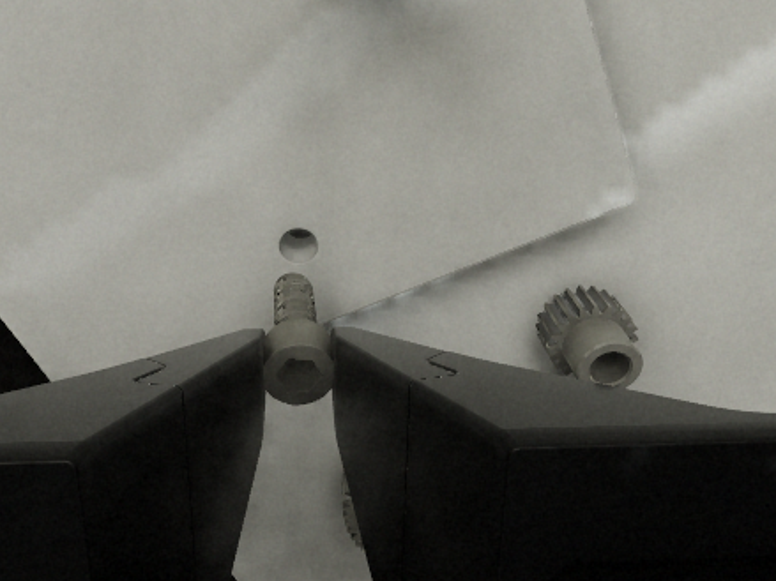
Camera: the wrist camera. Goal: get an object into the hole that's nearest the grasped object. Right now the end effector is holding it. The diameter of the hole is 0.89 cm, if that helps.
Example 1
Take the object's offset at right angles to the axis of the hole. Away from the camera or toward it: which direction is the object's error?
Away from the camera.
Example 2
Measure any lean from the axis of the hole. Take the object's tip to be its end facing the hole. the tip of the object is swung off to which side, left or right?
left
